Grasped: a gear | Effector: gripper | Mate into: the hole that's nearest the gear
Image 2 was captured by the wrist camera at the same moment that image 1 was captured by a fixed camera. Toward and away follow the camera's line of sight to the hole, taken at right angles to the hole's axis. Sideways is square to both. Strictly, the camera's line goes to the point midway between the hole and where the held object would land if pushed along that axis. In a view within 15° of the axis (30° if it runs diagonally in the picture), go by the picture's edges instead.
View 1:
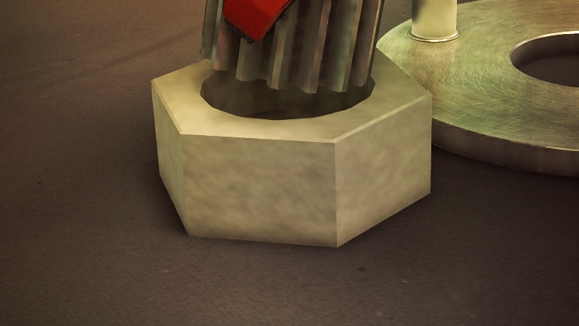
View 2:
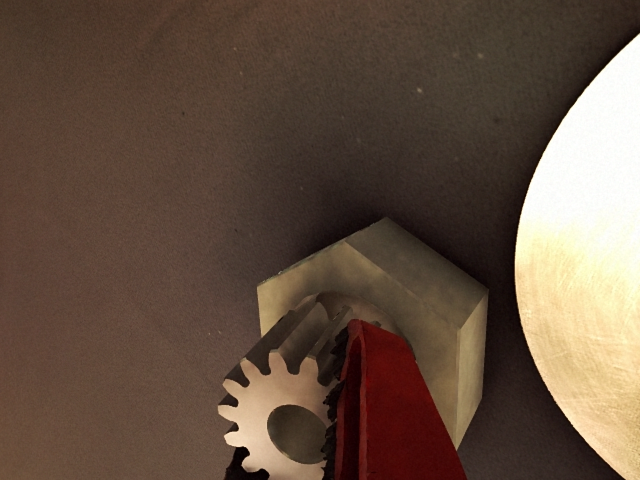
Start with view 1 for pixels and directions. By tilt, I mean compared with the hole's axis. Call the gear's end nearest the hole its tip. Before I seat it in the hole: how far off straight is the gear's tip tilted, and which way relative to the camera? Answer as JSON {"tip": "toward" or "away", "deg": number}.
{"tip": "toward", "deg": 2.6}
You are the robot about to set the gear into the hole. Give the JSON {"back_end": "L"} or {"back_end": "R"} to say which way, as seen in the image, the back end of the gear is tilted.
{"back_end": "R"}
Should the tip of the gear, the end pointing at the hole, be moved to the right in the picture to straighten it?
Yes
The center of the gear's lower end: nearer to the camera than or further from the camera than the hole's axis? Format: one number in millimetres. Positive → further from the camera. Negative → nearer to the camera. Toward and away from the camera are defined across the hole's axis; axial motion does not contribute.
0
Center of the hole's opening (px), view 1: (287, 85)
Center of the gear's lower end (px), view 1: (285, 63)
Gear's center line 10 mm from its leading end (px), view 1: (291, 24)
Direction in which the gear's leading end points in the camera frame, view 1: [-0.15, 0.91, 0.38]
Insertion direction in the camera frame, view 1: [0.04, 0.90, 0.42]
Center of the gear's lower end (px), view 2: (335, 373)
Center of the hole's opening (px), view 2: (347, 363)
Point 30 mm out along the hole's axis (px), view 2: (283, 426)
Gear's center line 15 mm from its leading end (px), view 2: (315, 406)
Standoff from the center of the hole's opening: 6 mm
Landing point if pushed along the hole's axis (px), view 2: (346, 362)
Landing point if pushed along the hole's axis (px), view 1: (286, 85)
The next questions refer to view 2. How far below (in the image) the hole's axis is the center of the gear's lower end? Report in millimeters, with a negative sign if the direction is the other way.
0
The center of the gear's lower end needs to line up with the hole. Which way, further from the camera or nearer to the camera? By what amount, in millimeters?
0 mm
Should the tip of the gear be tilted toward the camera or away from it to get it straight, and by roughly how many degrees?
Toward the camera, 6.7°
